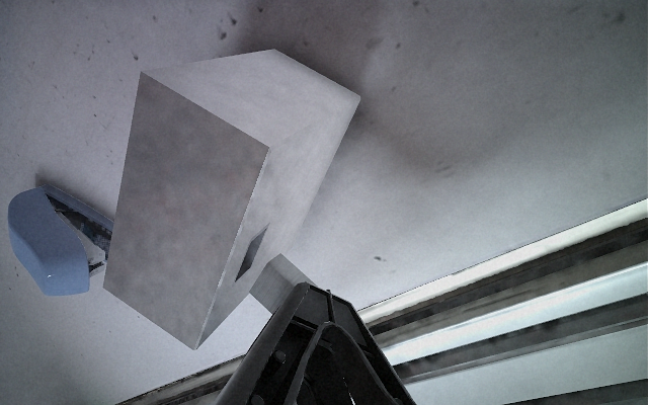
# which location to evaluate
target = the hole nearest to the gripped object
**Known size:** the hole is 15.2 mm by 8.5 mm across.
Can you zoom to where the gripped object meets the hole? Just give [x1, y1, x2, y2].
[210, 200, 340, 330]
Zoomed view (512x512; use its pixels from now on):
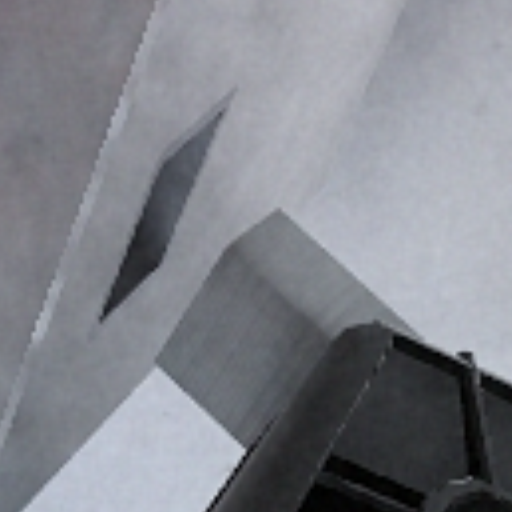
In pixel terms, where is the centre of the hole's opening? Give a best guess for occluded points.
(160, 217)
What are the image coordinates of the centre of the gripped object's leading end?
(214, 287)
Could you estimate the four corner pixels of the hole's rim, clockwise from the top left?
(160, 164), (225, 107), (160, 264), (96, 327)
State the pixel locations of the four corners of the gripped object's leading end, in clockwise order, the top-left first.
(227, 244), (278, 207), (202, 325), (150, 366)
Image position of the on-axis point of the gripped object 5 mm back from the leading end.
(268, 337)
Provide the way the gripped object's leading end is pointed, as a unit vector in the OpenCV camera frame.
[-0.75, -0.64, 0.19]
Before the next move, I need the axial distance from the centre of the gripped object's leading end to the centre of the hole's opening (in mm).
5.8 mm
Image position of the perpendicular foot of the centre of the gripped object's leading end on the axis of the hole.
(230, 262)
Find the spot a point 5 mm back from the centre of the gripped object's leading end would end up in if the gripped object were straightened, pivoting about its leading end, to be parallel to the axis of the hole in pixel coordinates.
(276, 327)
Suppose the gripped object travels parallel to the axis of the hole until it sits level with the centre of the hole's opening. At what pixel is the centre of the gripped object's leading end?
(144, 241)
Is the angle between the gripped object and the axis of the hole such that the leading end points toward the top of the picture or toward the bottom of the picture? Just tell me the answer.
Up
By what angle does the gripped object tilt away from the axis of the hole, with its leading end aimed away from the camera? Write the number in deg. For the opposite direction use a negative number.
1
